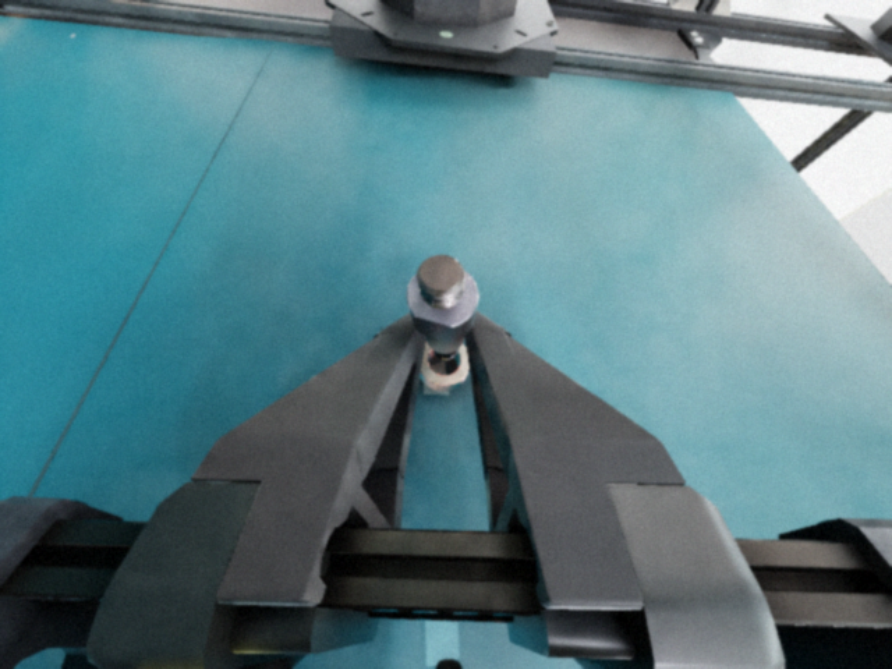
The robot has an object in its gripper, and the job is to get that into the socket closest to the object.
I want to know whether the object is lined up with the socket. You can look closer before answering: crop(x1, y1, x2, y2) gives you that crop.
crop(360, 250, 500, 390)
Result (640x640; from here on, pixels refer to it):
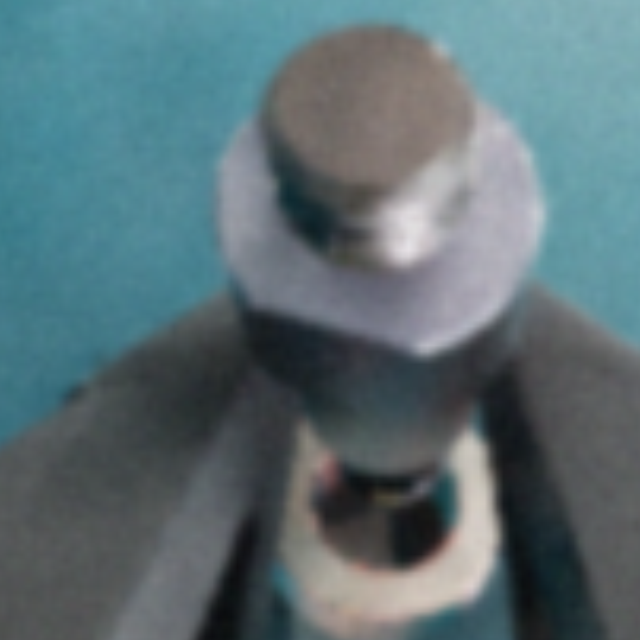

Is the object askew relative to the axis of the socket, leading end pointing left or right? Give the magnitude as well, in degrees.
4 degrees right

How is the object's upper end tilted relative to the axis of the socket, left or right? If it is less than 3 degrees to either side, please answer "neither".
left

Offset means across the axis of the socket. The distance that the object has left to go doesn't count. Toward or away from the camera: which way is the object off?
Away from the camera

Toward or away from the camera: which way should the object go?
Toward the camera

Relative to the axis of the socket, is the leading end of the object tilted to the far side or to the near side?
far side

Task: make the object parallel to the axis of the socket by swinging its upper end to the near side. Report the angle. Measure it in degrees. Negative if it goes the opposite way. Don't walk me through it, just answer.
-9

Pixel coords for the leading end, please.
(394, 451)

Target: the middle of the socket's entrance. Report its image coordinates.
(385, 501)

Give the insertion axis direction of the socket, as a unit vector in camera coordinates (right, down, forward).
[-0.09, 0.44, 0.89]

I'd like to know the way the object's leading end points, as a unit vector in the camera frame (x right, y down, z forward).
[0.02, 0.31, 0.95]

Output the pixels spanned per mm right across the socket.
9.7

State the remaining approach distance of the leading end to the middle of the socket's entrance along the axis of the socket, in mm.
7.1 mm

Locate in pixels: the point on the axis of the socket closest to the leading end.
(391, 474)

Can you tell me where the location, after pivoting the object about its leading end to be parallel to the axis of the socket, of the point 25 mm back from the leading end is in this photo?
(421, 330)

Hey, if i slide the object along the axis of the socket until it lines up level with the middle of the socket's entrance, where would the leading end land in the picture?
(388, 478)

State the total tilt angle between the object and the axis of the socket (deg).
10
